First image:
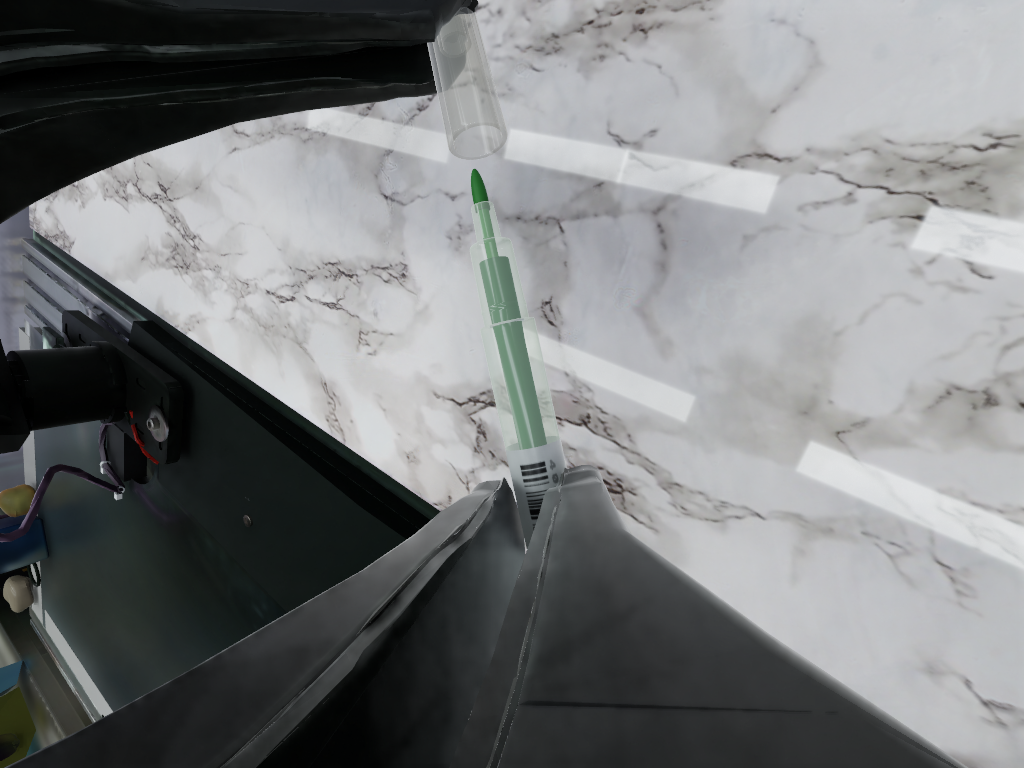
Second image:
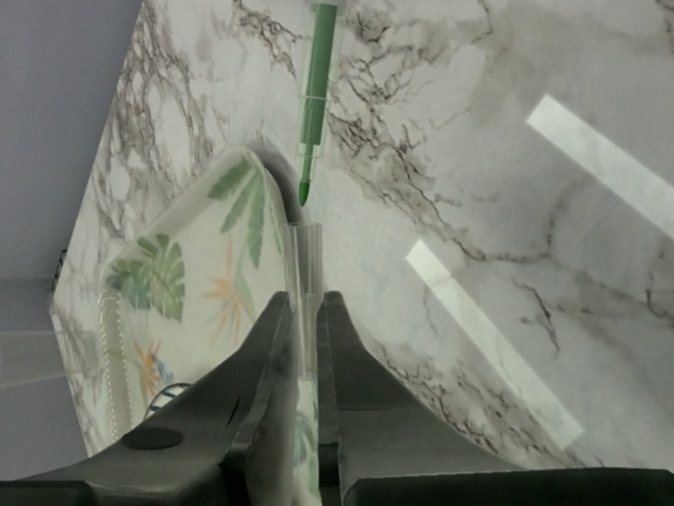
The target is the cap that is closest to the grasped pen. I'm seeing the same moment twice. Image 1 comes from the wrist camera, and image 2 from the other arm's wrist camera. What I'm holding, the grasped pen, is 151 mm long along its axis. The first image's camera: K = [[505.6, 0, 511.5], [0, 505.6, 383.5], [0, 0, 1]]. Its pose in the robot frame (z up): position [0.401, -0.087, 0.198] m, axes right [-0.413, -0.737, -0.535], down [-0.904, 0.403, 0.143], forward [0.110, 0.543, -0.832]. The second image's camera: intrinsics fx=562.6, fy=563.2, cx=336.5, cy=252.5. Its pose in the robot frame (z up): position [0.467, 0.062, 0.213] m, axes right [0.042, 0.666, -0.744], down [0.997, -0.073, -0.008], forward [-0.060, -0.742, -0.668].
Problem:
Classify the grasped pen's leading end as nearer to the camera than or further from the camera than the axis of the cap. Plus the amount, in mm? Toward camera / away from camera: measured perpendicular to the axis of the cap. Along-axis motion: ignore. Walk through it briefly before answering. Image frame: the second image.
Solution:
The second image: leading end at (301, 206), cap at (301, 224)
The first image: leading end at (474, 168), cap at (478, 142)
Let g be the gap along the axis, d the offset away from the second image's camera, and s the offset to the right in the second image
s ≈ 0.1 mm
In the second image it looks 4.4 mm out along the axis: 1.0 g + 0.08 d = 4.4
In the first image it looks -1.8 mm across the axis (right is positive): 0.99 d - 0.12 s = -1.8
Solving: g = 4.5 mm, d = -1.8 mm
=> 1.8 mm nearer

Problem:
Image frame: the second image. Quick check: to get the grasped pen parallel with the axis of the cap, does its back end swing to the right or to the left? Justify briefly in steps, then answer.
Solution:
Leading end at (301, 206)
50 mm back along its center line: (327, 2)
If it were straight, that would be at (296, 0)
The difference has a component of 31.6 px to the right
At about 4.11 px/mm, that's 31.6 / 4.11 = 7.7 mm
Its back end leans asin(7.7 / 50) = 9° that way, so its leading end points to the left
=> left

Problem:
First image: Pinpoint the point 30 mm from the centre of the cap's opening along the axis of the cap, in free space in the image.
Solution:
(517, 307)

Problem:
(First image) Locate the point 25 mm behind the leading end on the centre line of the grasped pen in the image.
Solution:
(504, 312)

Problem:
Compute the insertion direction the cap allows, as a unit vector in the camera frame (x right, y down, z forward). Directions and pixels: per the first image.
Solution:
[-0.23, -0.97, 0.12]

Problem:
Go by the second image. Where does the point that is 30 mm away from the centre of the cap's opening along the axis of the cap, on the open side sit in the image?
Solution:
(298, 105)

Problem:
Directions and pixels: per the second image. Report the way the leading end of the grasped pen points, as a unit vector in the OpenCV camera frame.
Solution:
[-0.13, 0.98, 0.13]

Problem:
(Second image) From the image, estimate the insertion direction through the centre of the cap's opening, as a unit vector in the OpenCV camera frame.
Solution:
[0.02, 0.99, 0.14]

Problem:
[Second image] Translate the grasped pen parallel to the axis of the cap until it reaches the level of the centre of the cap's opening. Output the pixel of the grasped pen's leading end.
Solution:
(302, 224)

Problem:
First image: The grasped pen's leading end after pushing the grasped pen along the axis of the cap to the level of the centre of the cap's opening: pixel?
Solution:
(468, 144)
